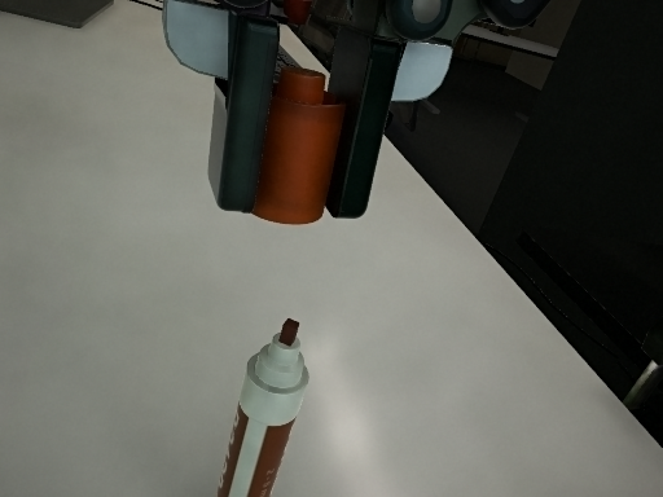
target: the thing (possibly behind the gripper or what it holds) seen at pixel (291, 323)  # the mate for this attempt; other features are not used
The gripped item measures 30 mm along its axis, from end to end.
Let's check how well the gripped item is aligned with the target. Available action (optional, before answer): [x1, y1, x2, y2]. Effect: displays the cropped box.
[100, 0, 500, 400]
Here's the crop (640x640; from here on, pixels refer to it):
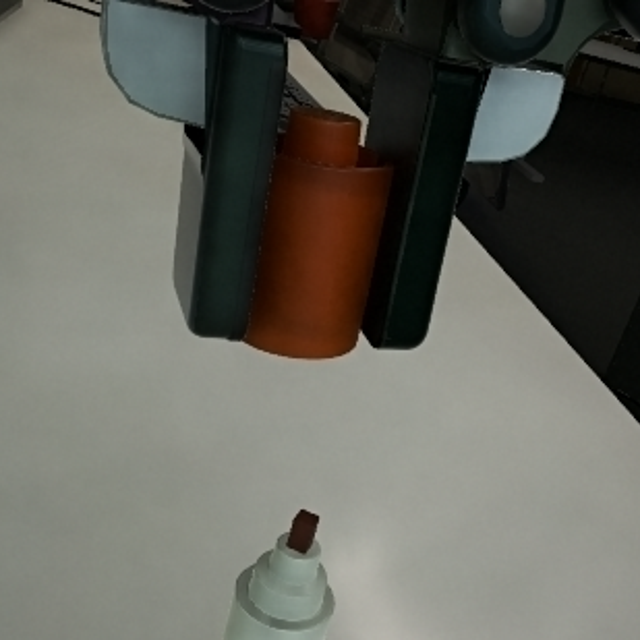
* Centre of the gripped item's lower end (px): (293, 333)
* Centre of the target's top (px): (307, 517)
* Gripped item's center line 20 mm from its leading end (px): (314, 193)
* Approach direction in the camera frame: [-0.25, 0.85, 0.47]
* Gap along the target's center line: 34.0 mm
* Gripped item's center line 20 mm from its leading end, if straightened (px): (326, 198)
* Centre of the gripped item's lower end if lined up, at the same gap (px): (358, 335)
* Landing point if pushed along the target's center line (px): (248, 521)
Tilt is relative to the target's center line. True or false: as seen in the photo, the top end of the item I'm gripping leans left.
True
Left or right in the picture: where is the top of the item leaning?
Left
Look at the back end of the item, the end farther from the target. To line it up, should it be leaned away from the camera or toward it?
Toward it
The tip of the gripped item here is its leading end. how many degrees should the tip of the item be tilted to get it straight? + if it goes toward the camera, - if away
-2.8°
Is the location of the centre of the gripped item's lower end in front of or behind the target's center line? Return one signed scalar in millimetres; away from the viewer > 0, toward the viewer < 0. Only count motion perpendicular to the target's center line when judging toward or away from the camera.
-4.9
